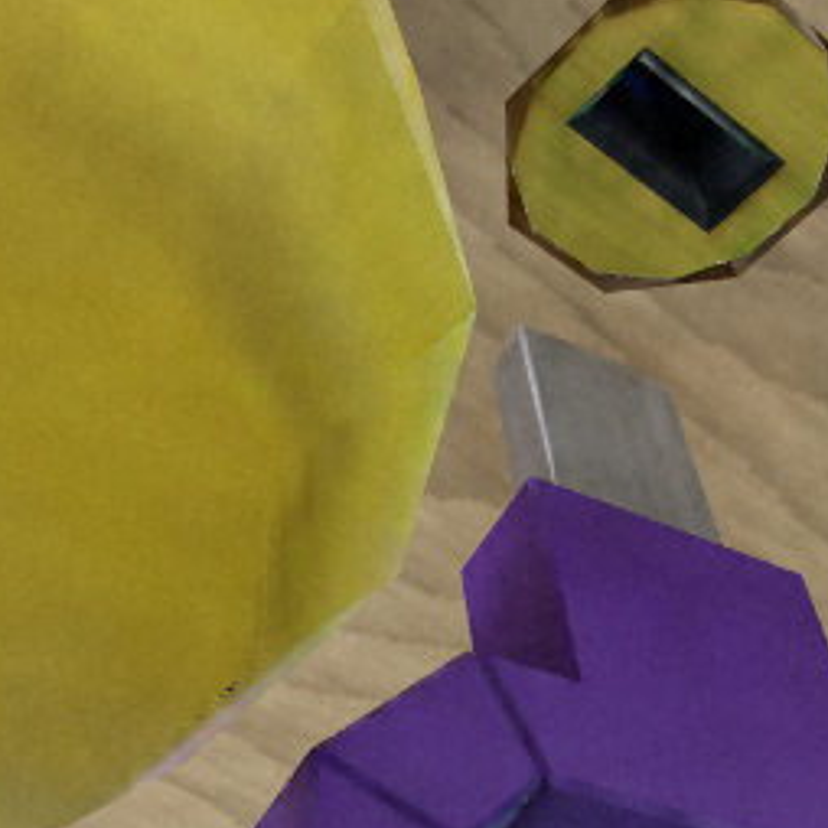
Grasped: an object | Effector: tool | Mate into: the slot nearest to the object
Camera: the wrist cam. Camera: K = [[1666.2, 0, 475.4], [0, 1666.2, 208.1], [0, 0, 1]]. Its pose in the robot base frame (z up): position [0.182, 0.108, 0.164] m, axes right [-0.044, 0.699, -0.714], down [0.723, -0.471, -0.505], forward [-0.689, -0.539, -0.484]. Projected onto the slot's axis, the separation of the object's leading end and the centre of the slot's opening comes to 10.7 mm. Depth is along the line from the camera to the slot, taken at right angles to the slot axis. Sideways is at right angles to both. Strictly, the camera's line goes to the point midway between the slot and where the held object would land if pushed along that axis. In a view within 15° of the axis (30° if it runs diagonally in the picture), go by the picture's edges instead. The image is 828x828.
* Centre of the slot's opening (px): (676, 145)
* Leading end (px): (574, 355)
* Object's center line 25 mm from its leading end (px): (685, 757)
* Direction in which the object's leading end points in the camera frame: [-0.12, -0.53, 0.84]
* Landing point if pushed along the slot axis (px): (532, 231)
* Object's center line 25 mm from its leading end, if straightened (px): (716, 775)

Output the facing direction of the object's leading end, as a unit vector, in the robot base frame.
[-0.96, -0.29, -0.06]

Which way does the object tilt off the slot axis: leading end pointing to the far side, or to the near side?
Far side

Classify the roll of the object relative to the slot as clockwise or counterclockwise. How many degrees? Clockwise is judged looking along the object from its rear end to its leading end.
Counterclockwise, 15°

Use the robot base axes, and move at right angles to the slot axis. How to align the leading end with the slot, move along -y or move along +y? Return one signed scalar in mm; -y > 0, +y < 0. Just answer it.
-8.6

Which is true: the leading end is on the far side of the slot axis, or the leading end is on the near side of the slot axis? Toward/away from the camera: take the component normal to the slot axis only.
Far side

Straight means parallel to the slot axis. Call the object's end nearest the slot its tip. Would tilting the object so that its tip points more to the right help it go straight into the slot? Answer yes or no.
no

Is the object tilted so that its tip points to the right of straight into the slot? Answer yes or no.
yes

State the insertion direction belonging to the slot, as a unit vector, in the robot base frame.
[-0.96, -0.29, 0.02]

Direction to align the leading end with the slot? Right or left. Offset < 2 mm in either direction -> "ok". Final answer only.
Right
